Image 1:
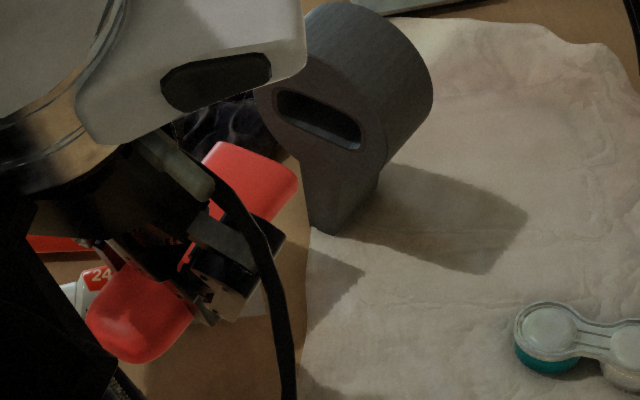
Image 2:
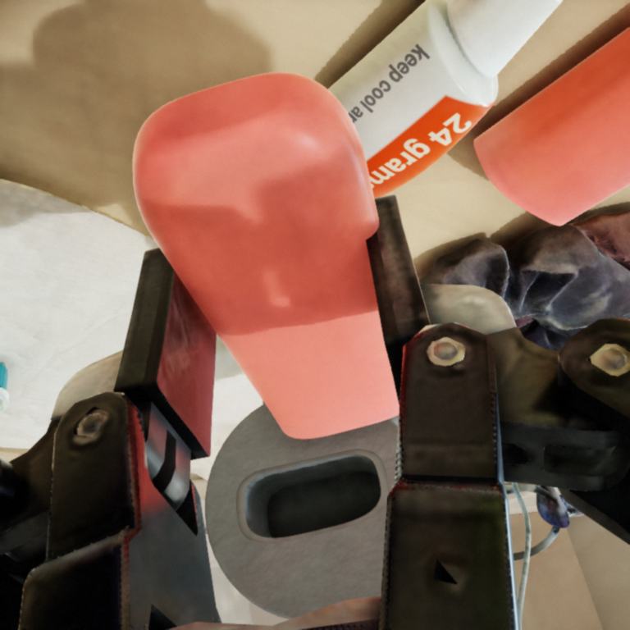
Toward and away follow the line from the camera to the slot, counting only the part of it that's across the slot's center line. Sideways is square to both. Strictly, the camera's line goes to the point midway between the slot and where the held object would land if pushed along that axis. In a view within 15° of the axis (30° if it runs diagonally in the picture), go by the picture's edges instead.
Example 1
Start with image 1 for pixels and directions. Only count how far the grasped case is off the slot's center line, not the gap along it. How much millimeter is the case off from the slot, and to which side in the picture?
5.1 mm to the left
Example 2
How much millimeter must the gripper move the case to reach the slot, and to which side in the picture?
5.1 mm to the right
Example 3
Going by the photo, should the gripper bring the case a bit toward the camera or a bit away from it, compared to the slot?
A bit toward the camera, 27.4 mm.
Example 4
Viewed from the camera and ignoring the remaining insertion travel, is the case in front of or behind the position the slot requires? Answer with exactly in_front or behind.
behind
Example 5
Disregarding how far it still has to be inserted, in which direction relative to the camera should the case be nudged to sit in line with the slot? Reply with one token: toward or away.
toward
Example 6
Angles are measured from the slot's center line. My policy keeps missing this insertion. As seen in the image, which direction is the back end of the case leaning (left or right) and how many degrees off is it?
Right, 4 degrees
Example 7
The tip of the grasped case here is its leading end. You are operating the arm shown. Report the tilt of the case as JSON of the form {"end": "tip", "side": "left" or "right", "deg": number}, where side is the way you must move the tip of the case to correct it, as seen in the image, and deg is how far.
{"end": "tip", "side": "right", "deg": 4}
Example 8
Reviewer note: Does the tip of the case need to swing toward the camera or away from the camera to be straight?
The tip needs to swing 4° away from the camera.
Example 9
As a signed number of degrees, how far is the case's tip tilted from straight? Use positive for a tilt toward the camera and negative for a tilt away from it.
+4°
